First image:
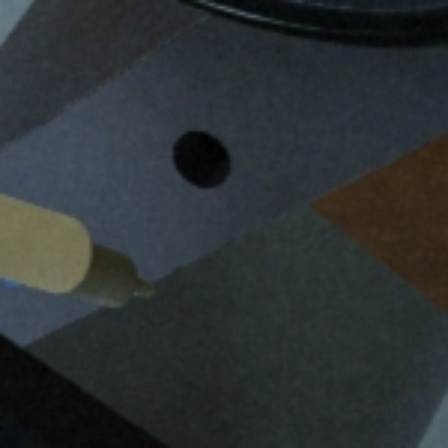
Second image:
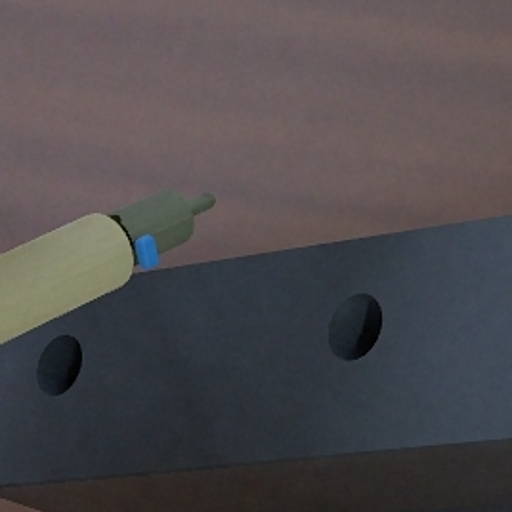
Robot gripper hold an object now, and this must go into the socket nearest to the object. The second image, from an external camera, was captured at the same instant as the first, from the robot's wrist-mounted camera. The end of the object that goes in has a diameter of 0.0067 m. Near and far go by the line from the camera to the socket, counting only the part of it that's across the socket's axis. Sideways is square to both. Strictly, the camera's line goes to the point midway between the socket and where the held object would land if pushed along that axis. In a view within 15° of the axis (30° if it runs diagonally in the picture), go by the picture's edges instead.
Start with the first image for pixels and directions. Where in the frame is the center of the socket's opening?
(201, 159)

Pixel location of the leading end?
(151, 290)

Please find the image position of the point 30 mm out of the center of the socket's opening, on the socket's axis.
(113, 239)

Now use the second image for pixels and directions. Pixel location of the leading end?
(213, 197)

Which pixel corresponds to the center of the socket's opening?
(355, 327)

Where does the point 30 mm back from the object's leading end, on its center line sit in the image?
(37, 279)

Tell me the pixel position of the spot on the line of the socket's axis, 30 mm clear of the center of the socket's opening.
(188, 256)

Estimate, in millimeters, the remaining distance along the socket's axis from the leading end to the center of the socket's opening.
28 mm

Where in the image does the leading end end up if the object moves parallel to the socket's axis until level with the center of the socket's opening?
(367, 266)

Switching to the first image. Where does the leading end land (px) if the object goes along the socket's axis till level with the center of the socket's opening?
(229, 209)

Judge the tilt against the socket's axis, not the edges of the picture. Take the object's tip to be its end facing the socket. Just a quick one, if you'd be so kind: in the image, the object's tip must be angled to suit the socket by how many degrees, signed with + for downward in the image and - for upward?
-34°

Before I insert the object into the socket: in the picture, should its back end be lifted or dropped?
Dropped

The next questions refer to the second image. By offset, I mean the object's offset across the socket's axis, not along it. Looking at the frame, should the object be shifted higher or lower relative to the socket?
Lower

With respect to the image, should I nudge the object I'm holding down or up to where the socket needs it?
down
